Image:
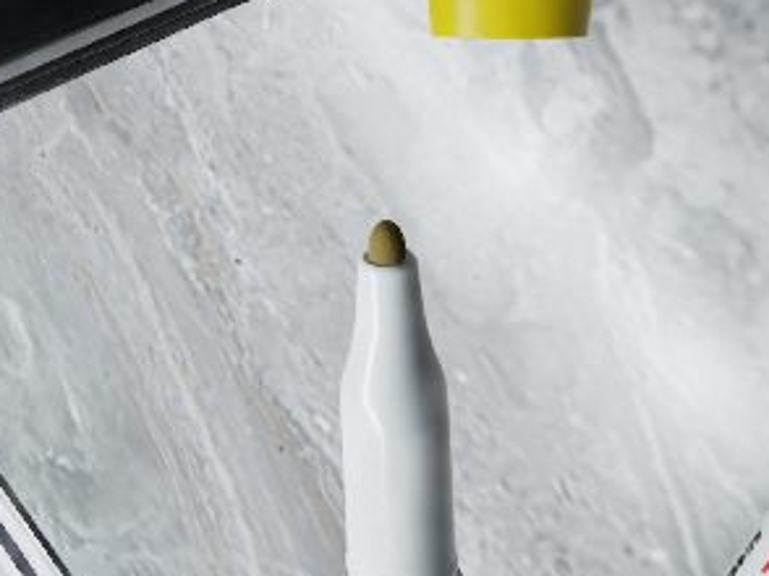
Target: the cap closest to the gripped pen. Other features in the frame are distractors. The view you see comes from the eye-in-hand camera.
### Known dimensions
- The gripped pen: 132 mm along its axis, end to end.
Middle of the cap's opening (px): [508, 36]
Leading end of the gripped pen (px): [385, 220]
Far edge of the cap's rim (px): [504, 33]
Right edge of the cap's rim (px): [577, 36]
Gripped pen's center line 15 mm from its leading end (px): [394, 405]
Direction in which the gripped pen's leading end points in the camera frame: [-0.06, -0.90, -0.43]
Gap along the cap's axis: 12.0 mm
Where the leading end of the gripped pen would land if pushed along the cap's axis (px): [387, 39]

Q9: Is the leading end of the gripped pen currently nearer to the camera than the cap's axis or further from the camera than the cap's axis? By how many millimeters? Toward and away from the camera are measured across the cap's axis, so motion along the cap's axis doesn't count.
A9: Hard to tell from this view: somewhere between 14.0 mm nearer and 2.0 mm nearer. A closer look or another angle would help.

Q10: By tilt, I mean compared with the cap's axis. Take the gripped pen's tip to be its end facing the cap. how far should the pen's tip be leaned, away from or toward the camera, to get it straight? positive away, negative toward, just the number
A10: +12°

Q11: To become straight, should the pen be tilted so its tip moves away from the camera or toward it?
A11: It should be tilted so its tip moves away from the camera.

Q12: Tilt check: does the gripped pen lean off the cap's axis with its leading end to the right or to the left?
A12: Left

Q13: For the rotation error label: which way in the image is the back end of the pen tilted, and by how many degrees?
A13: Right, 2°
